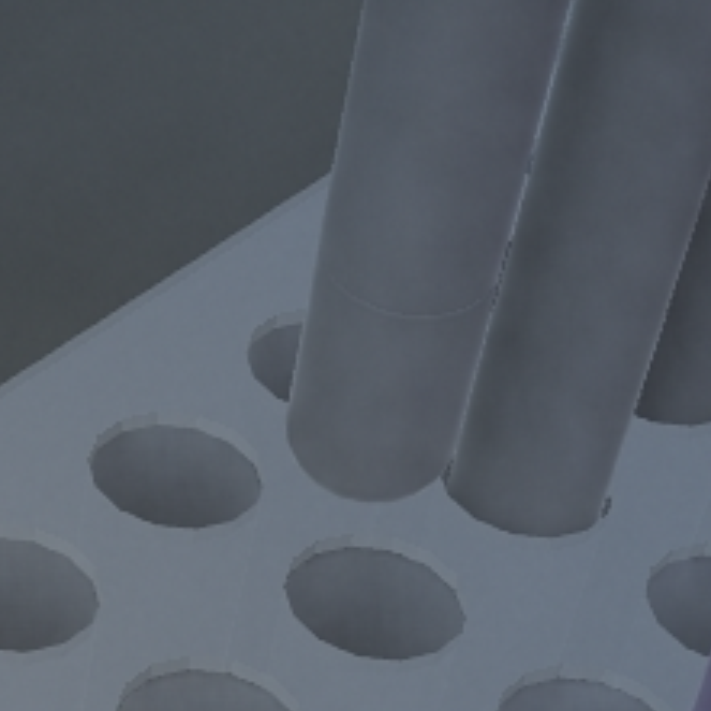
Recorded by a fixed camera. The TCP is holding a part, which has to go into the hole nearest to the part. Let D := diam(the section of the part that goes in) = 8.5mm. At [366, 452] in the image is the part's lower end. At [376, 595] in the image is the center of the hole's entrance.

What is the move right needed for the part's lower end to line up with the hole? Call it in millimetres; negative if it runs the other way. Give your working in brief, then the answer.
Bottom at [366, 452], hole at [376, 595]
Gap along the axis ≈ 9.6 mm
Pushed straight in, it lands at [333, 591]
Its miss has a component of 42.1 px left
Scale that way ≈ 19.21 px/mm
Offset = 42.1 / 19.21 = 2.2 mm
So: 2.2
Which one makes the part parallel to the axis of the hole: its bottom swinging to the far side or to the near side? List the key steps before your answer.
If it were straight, the part would be seen about 51° from end-on
It's seen about 45° from end-on
Its tail end leans 51 - 45 = 6° to the near side, so its bottom points to the far side
So: Near side
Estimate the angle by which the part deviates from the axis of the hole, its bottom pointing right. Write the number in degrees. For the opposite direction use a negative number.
0
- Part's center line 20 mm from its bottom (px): [435, 140]
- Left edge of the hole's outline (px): [285, 574]
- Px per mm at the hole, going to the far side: 12.8
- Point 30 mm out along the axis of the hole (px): [496, 112]
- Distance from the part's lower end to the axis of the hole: 2.2 mm
